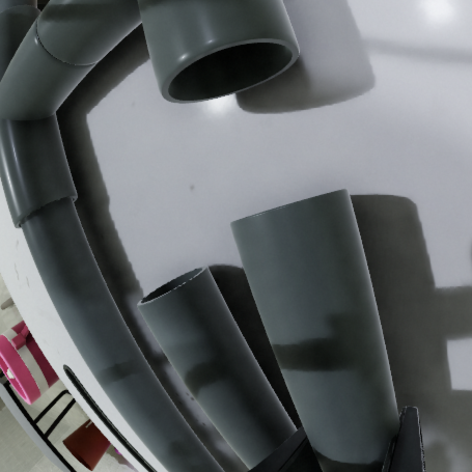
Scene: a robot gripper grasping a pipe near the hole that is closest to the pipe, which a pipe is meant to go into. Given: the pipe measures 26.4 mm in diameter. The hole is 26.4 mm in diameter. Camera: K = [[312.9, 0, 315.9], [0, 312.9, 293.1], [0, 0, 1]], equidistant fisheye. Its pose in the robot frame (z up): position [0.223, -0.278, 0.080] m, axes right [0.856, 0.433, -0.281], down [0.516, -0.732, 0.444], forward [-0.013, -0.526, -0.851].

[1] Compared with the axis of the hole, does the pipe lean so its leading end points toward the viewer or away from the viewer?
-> Away
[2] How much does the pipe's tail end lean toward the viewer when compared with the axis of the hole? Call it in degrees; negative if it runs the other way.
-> 5
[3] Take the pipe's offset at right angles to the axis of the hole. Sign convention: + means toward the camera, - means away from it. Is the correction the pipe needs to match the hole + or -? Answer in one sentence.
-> The correction is -.
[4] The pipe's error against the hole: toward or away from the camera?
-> Toward
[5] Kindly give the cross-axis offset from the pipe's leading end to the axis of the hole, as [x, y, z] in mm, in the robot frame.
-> [-3.0, -2.8, -1.2]
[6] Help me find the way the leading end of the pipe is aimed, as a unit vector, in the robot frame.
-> [-0.70, 0.71, -0.08]
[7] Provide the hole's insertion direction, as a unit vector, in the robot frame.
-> [-0.69, 0.72, 0.00]
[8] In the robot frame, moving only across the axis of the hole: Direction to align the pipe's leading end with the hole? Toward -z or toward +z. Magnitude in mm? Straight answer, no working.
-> -z, 1.2 mm
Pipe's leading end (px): (287, 204)
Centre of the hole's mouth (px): (230, 73)
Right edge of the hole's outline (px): (290, 55)
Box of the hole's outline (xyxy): [170, 42, 290, 99]
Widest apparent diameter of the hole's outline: 127 px
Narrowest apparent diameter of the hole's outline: 43 px
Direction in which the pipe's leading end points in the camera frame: [-0.27, -0.92, -0.30]
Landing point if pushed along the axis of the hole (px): (243, 64)
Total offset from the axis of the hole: 4.3 mm
